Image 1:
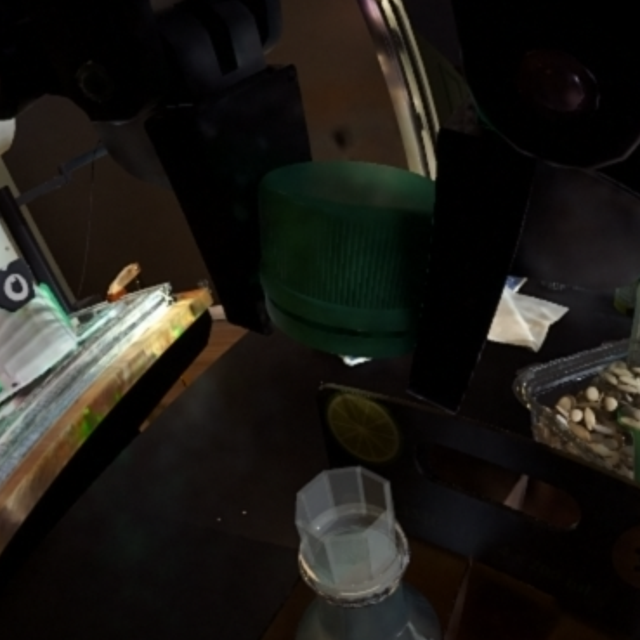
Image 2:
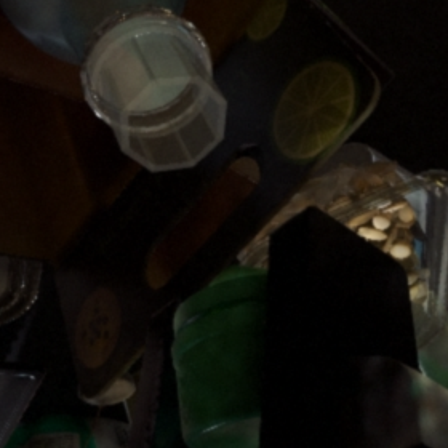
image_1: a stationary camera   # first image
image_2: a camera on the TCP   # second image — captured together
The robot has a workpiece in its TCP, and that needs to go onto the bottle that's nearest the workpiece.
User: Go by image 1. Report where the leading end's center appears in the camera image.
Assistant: (353, 305)
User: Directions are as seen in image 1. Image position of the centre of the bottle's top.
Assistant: (343, 501)
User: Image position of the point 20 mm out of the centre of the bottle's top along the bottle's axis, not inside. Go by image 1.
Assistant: (326, 421)
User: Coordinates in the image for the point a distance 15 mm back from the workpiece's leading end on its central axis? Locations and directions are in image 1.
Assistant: (362, 209)
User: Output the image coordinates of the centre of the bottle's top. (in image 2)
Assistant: (174, 126)
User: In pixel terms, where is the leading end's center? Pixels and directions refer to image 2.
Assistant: (255, 311)
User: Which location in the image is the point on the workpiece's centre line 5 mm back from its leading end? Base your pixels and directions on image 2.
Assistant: (259, 341)
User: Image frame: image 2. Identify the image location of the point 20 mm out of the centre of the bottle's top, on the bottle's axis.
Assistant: (210, 196)
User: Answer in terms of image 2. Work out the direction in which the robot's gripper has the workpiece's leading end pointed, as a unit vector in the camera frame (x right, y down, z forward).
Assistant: [-0.15, -0.87, 0.47]
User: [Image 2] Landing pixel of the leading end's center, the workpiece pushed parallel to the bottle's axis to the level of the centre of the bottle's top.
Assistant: (180, 160)
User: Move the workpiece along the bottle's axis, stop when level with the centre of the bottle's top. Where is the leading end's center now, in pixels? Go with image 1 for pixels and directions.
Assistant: (381, 491)
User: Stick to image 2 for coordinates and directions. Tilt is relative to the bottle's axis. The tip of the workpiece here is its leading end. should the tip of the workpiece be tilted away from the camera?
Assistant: yes
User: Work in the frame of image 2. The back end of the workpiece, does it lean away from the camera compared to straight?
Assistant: Yes
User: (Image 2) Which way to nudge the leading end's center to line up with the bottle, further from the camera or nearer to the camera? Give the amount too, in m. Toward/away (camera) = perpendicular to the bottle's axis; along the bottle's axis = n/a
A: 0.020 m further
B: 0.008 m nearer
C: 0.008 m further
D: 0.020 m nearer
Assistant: B
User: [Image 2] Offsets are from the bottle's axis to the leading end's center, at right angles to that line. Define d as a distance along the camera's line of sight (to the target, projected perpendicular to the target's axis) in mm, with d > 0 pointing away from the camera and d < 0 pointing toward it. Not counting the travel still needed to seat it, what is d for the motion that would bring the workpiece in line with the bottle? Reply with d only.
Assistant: -8
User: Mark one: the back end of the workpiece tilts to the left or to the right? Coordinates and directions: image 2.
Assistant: left
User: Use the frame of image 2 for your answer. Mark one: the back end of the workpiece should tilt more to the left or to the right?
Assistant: right
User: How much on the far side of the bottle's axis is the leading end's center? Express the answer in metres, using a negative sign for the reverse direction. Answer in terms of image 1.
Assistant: 0.001
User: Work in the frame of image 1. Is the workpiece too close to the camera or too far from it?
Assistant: Too far
